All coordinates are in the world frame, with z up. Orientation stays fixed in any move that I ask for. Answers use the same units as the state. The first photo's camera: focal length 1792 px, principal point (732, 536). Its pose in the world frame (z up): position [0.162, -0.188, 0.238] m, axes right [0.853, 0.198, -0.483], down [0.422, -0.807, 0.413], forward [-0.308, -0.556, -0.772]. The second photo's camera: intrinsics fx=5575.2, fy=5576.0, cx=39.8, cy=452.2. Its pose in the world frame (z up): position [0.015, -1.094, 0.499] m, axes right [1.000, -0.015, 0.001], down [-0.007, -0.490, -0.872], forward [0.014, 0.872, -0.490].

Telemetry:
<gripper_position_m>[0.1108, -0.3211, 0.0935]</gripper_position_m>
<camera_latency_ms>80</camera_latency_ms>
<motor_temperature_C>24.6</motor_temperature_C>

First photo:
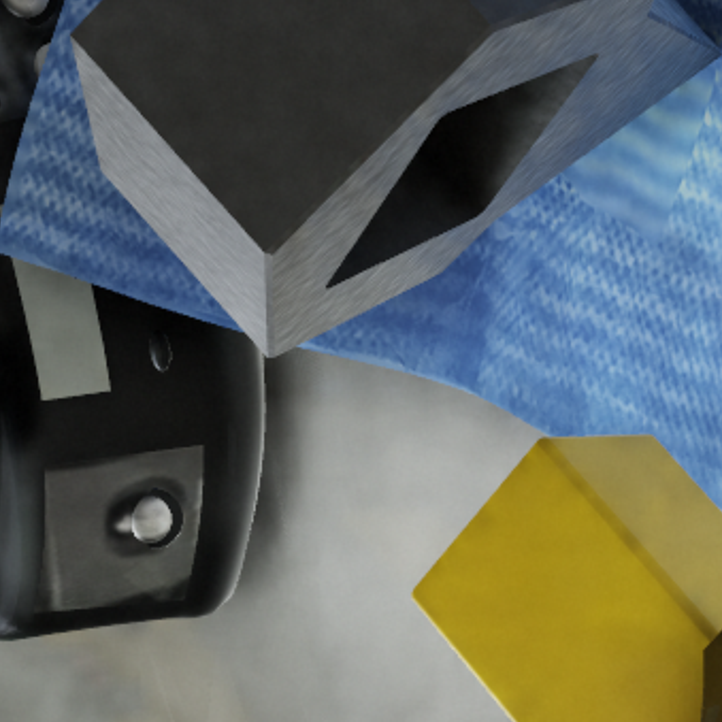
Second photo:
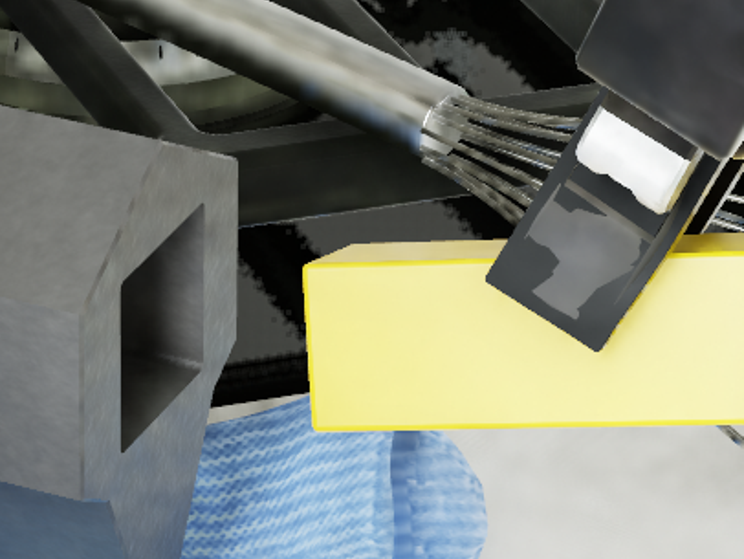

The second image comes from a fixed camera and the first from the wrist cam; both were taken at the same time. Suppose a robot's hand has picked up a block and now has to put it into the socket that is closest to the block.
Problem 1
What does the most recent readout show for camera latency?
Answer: 80 ms
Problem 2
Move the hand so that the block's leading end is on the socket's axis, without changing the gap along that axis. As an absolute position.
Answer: [0.1180, -0.3072, 0.0790]
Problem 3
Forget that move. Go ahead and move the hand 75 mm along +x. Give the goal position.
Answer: [0.1858, -0.3211, 0.0935]
